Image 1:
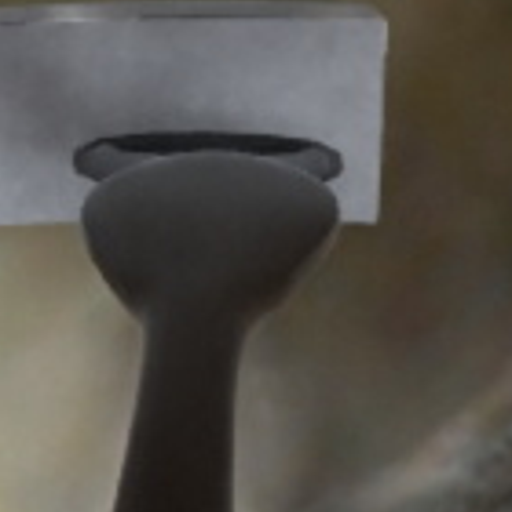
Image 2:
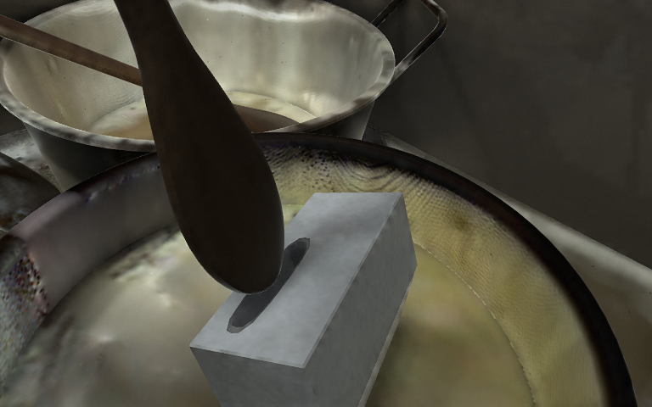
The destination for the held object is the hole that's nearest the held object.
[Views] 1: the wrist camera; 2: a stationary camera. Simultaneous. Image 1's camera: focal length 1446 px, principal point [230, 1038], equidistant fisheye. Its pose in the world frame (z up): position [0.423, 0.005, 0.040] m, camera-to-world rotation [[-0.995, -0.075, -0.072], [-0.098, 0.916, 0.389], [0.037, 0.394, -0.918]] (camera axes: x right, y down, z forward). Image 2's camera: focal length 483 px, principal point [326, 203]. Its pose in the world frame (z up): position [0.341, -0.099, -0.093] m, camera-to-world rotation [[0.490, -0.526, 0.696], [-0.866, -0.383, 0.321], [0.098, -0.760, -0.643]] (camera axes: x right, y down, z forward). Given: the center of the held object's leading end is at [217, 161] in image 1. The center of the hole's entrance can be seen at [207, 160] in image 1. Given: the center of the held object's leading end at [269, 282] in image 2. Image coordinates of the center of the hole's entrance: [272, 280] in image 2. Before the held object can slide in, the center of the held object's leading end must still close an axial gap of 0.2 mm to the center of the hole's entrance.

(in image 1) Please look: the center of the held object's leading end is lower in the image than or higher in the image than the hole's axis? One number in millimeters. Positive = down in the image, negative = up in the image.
0.1

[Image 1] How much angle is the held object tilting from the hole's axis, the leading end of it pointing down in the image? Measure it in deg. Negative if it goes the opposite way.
-5

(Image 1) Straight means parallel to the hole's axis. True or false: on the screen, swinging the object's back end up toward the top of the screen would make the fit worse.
False

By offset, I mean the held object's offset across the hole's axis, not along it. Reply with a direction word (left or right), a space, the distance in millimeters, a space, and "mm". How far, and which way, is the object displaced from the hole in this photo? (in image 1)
right 1.6 mm

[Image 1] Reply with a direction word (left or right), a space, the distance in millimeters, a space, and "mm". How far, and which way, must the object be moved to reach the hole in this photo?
left 1.6 mm
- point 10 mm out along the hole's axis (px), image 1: [206, 172]
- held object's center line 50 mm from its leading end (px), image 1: [207, 260]
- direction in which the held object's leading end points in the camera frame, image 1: [0.02, -0.78, 0.63]
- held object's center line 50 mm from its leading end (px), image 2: [198, 130]
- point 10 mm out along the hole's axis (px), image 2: [262, 253]
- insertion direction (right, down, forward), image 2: [0.25, 0.85, 0.47]
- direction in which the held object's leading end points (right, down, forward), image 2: [0.32, 0.85, 0.41]
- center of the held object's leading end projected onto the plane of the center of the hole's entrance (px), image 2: [269, 283]
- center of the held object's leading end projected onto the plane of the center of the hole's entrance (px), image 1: [217, 161]

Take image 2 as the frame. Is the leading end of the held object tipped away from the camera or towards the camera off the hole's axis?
towards

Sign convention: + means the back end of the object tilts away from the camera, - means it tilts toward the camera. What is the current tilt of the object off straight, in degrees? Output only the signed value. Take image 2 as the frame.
+4
